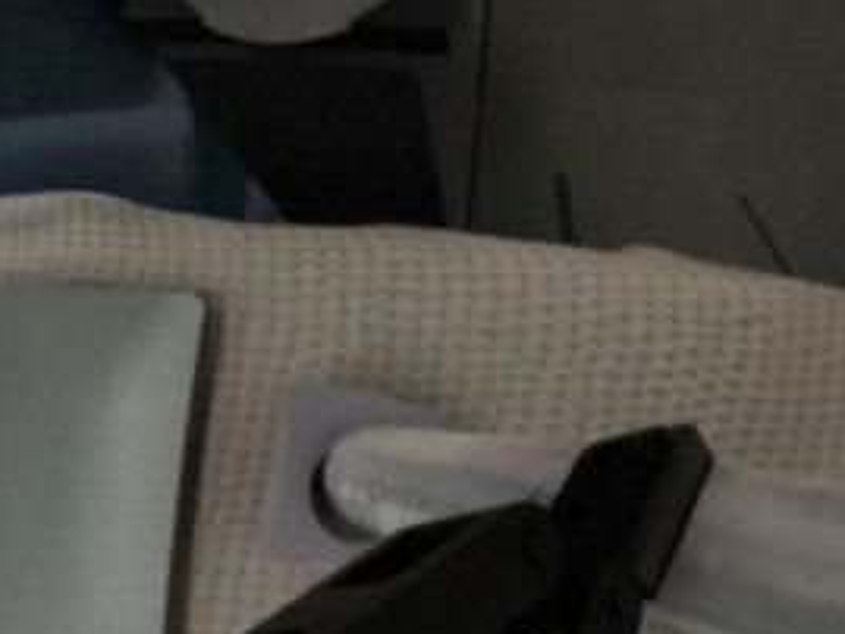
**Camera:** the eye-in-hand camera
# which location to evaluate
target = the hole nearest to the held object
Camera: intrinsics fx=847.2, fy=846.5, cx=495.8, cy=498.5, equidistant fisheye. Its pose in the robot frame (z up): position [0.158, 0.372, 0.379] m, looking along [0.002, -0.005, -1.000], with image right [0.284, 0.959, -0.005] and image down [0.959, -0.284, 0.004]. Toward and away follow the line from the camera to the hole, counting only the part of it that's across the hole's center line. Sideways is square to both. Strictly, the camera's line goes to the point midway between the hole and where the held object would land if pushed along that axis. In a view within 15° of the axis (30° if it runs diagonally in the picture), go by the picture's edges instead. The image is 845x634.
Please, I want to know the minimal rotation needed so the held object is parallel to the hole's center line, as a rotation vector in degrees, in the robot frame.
[-3, -12, 7]
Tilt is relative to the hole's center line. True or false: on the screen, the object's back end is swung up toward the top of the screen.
False
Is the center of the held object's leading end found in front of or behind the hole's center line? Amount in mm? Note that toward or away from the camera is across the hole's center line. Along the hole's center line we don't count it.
behind, 4.4 mm
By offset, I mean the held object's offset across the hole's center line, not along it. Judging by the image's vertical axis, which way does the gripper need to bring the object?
Down
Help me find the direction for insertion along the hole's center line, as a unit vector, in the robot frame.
[0.00, -0.50, -0.86]
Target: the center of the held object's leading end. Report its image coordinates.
[369, 474]
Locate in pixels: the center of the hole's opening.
[357, 494]
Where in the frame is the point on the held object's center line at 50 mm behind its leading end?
[424, 489]
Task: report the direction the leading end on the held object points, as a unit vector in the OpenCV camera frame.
[-0.49, -0.12, 0.87]
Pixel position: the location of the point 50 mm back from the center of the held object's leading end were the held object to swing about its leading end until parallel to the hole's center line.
[423, 449]
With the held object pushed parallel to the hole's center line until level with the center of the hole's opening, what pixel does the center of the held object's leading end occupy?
[362, 478]
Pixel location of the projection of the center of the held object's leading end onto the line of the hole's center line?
[365, 491]
